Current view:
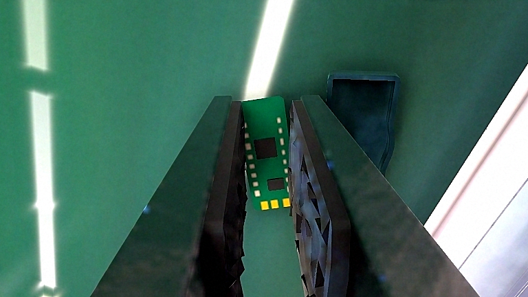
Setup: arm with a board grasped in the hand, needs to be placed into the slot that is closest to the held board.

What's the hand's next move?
Swing the board's tail end 12° left, pivoting on its leading end. Shift the board 19.9 mm right and 3.9 mm closer to the camera. Then slide it straight in.
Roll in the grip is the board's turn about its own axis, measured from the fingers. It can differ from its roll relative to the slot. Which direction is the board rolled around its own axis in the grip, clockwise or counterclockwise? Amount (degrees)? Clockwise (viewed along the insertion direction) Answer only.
8° counterclockwise
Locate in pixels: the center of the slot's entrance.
(355, 145)
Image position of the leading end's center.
(267, 156)
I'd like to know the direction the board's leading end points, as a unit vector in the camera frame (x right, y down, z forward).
[-0.02, -0.46, 0.89]
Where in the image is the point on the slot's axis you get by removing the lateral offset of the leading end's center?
(357, 153)
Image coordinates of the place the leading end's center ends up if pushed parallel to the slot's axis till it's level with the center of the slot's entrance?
(270, 147)
